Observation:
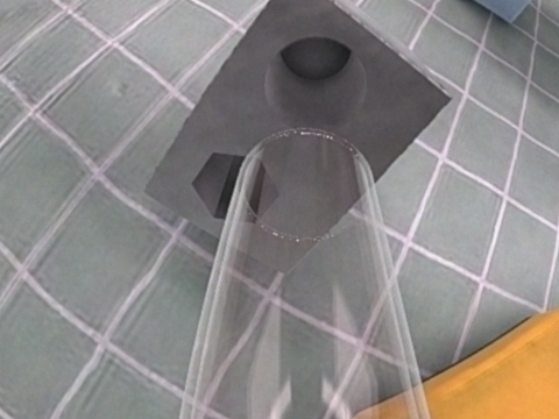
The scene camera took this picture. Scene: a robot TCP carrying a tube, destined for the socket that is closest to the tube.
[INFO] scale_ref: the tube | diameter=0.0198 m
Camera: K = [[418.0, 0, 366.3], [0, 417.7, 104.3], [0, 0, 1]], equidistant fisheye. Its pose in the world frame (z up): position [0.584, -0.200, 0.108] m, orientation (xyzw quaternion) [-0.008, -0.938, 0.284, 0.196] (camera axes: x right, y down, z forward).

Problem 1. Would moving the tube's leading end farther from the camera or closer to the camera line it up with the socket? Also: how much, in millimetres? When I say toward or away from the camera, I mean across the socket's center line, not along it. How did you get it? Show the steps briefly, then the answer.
Leading end at x=305, y=188, socket at x=315, y=87
Gap along the axis ≈ 28.5 mm
Pushed straight in, it lands at x=307, y=113
Its miss has a component of 27.0 px farther from the camera
Scale that way ≈ 4.57 px/mm
Offset = 27.0 / 4.57 = 5.9 mm
=> 5.9 mm closer
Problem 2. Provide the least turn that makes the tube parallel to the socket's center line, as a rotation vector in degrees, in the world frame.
[1, 0, 0]
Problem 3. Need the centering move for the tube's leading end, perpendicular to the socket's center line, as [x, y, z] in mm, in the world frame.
[-0.6, -3.3, 5.1]
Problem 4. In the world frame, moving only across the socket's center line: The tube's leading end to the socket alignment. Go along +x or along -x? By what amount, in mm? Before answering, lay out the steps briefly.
Move right ≈ 1.6 mm, along [-0.97, 0.07, 0.25]
Move farther from the camera ≈ -5.9 mm, along [-0.17, 0.58, -0.80]
x: 1.6 × -0.97 + -5.9 × -0.17 = -0.5 mm
=> 0.5 mm -x
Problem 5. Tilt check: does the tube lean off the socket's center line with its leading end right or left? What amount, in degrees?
0°
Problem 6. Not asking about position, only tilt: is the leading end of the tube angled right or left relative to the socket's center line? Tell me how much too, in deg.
0°
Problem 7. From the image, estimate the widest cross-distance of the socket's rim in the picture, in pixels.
102
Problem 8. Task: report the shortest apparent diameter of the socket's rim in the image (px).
96
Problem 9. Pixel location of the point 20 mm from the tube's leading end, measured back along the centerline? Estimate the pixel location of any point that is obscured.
x=303, y=290
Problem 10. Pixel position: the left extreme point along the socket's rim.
x=264, y=86
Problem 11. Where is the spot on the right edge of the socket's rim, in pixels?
x=366, y=87
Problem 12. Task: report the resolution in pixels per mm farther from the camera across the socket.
4.7
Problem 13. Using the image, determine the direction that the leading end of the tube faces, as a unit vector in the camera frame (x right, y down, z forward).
[-0.11, -0.37, 0.92]
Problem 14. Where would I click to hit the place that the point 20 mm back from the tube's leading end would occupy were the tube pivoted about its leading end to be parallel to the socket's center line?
x=305, y=288
